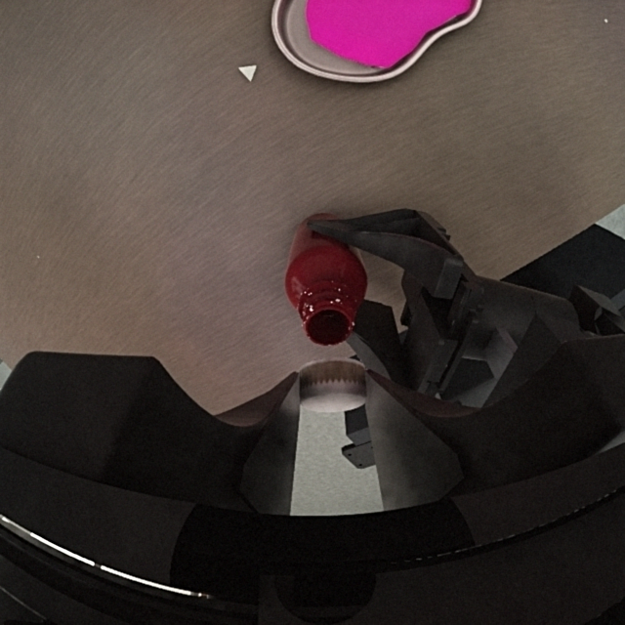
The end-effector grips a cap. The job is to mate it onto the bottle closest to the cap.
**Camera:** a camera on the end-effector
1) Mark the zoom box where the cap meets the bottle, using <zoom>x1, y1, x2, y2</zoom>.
<zoom>260, 270, 440, 450</zoom>
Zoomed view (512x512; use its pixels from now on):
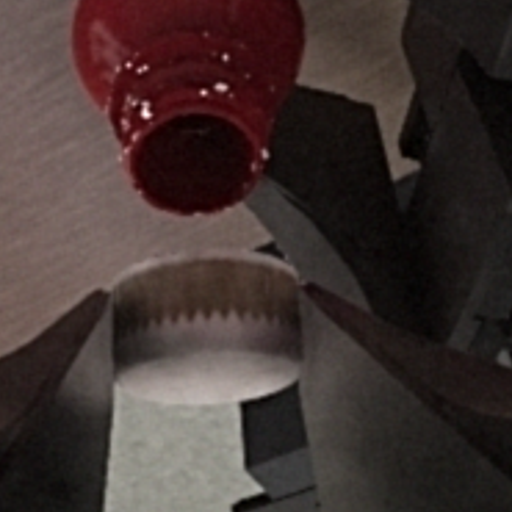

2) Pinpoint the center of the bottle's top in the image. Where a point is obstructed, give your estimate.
x=196, y=164

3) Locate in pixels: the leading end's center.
x=204, y=289

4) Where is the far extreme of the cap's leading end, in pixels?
x=205, y=322

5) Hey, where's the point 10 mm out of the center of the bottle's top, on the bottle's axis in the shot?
x=197, y=197

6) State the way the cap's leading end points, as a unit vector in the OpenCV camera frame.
[-0.03, -0.83, 0.56]

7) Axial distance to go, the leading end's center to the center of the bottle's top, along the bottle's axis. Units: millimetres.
27 mm

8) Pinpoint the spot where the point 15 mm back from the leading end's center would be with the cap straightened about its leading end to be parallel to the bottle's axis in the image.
x=207, y=358

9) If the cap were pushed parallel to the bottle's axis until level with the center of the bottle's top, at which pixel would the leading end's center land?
x=198, y=187

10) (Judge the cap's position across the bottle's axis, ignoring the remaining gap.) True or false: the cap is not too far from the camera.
False

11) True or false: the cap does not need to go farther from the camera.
True

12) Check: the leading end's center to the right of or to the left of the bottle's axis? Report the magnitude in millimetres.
0 mm

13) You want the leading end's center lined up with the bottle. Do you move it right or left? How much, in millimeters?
0 mm

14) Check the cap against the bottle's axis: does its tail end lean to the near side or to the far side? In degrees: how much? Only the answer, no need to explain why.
far side, 24.5 degrees

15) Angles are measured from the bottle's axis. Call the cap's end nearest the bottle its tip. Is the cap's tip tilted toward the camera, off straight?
Yes.
